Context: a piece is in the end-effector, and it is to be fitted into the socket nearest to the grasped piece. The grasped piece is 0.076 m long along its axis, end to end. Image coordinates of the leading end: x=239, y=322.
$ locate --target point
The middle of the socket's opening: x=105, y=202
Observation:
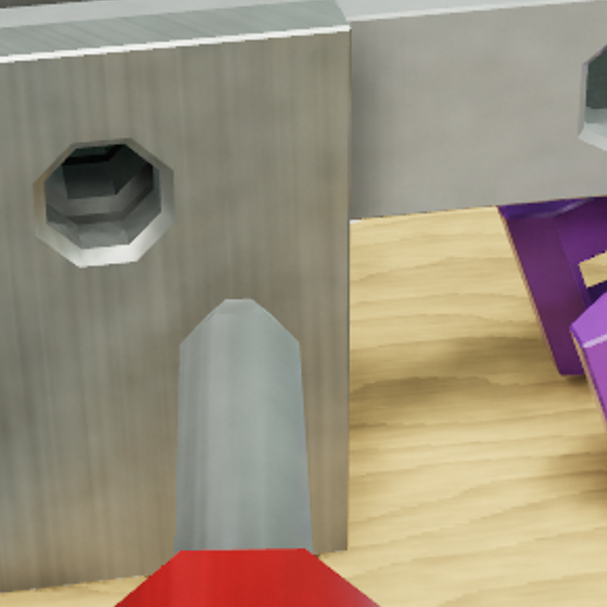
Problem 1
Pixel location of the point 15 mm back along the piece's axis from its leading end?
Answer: x=241, y=455
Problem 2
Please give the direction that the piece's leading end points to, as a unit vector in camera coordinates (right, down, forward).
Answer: [0.01, -0.45, 0.89]
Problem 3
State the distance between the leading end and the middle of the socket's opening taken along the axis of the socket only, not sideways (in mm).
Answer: 22.7 mm
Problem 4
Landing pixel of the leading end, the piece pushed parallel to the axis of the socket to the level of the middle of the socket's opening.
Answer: x=190, y=168
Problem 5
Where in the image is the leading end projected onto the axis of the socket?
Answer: x=141, y=360
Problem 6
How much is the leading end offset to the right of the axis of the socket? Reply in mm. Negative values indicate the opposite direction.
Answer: 7.2
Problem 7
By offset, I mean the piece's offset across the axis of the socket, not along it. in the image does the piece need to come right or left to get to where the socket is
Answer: left
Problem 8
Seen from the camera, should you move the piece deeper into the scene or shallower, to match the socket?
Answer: Deeper
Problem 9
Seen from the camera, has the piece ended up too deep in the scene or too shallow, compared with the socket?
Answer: Too shallow
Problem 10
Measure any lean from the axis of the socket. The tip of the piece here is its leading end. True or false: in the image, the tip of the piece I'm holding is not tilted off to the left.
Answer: True
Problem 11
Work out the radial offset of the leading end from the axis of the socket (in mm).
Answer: 7.3 mm
